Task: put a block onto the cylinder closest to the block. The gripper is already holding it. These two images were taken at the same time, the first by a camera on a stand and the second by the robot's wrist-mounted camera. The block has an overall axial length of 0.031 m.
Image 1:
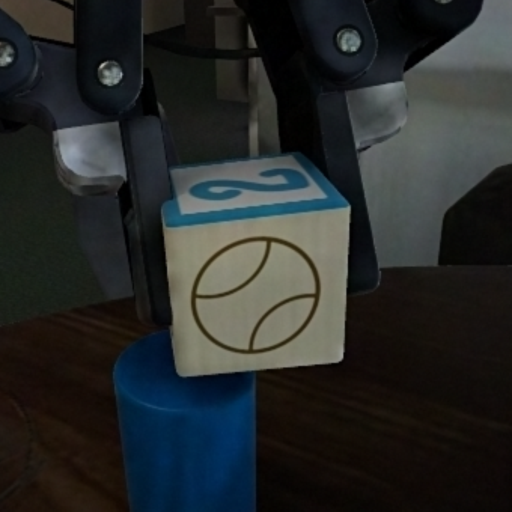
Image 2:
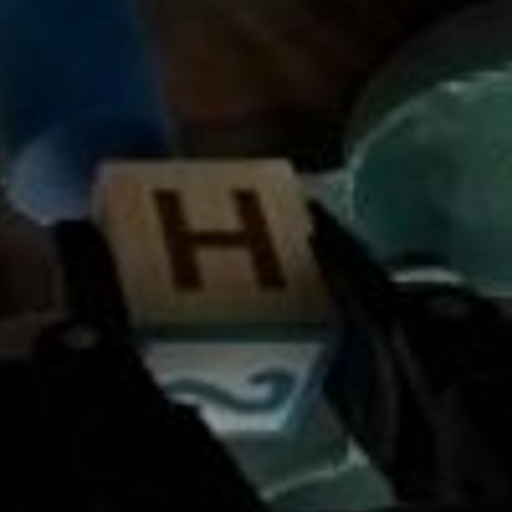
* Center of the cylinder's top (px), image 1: [182, 365]
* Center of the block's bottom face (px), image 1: [245, 328]
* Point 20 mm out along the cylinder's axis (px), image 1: [177, 281]
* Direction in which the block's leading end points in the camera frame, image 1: [0.11, 0.90, 0.42]
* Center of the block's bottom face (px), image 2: [176, 218]
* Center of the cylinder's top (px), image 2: [91, 177]
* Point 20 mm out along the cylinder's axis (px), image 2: [109, 277]
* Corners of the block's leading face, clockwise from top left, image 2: [96, 157], [290, 156], [246, 272], [72, 275]
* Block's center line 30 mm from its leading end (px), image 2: [217, 384]
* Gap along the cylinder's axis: 8.2 mm
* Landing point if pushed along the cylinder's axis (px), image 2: [166, 179]
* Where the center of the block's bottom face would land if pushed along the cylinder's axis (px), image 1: [246, 361]
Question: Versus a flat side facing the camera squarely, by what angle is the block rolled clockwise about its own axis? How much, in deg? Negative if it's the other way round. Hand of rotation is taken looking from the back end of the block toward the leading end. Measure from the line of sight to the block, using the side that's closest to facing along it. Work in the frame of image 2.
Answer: 19.3
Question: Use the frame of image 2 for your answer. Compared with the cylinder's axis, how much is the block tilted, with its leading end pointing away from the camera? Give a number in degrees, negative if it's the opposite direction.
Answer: 1.0
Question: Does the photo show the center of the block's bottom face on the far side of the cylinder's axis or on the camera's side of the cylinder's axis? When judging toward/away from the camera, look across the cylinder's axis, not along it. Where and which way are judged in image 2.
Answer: Far side
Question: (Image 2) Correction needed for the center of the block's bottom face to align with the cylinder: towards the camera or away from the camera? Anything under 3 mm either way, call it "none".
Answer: Towards
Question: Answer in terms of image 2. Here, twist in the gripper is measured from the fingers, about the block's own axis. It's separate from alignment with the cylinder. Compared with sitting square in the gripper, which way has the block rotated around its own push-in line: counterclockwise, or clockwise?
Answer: It has rotated clockwise, by 6.6 degrees.
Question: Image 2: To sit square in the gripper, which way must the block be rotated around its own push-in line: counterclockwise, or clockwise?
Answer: It must be rotated counterclockwise, by 6.6 degrees.
